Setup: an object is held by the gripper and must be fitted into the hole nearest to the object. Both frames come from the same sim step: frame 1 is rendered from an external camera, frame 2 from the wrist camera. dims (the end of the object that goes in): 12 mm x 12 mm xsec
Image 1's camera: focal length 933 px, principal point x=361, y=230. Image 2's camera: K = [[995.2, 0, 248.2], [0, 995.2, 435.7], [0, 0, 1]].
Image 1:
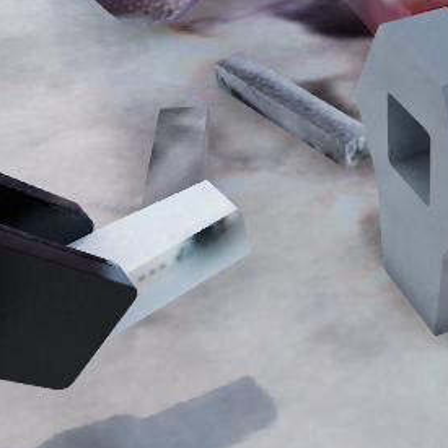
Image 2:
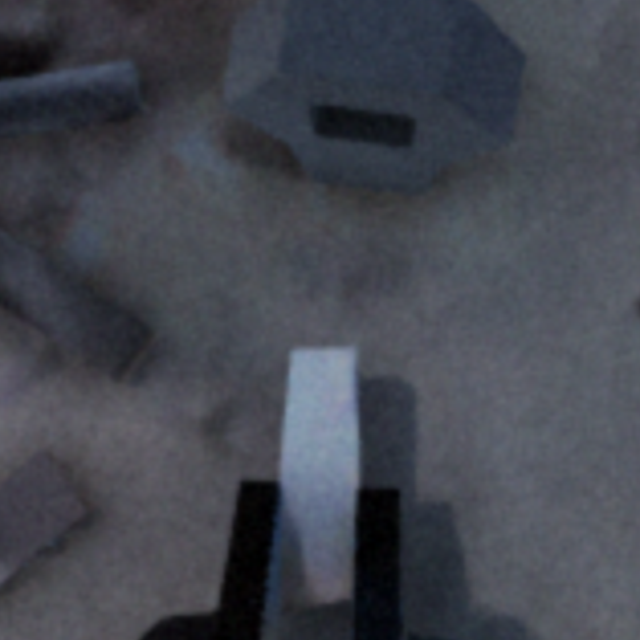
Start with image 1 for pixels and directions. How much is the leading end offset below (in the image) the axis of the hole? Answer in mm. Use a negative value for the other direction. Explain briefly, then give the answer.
Leading end at x=232, y=214, hole at x=408, y=149
Gap along the axis ≈ 35.9 mm
Pushed straight in, it lands at x=408, y=157
Its miss has a component of 8.2 px toward the bottom of the picture
Scale that way ≈ 5.24 px/mm
Offset = 8.2 / 5.24 = 1.6 mm
Answer: 1.6
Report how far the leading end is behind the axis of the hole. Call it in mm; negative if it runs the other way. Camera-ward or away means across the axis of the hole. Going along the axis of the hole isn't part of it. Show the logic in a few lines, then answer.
Image 1: leading end at x=232, y=214, hole at x=408, y=149
Image 2: leading end at x=325, y=344, hole at x=362, y=126
Let g be the gap along the axis, d the offset away from image 1's camera, and s the offset downward in image 1
s ≈ 1.6 mm
In image 1 it looks 33.5 mm out along the axis: 0.92 g + 0.38 d = 33.5
In image 2 it looks 0.3 mm across the axis (right is positive): -0.72 d + 0.7 s = 0.3
Solving: g = 35.9 mm, d = 1.1 mm
Answer: 1.1
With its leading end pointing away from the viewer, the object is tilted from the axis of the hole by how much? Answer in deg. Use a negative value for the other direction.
2
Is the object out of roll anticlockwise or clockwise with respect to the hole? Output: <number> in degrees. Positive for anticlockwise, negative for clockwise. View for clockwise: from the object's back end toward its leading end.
-3
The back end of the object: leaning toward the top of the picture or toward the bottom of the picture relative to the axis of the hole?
down
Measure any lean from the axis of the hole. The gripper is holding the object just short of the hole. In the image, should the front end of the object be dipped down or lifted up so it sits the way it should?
down
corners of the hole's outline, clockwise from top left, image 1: x=386, y=90, x=430, y=134, x=429, y=208, x=388, y=162
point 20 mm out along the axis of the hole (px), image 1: x=312, y=180
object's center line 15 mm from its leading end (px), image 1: x=157, y=254
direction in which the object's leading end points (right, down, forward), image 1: [0.82, -0.47, 0.33]
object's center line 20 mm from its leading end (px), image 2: x=320, y=464
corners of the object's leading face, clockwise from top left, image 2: x=291, y=344, x=294, y=343, x=357, y=345, x=357, y=346
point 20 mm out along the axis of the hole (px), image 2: x=340, y=248
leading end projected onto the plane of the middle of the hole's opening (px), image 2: x=363, y=130
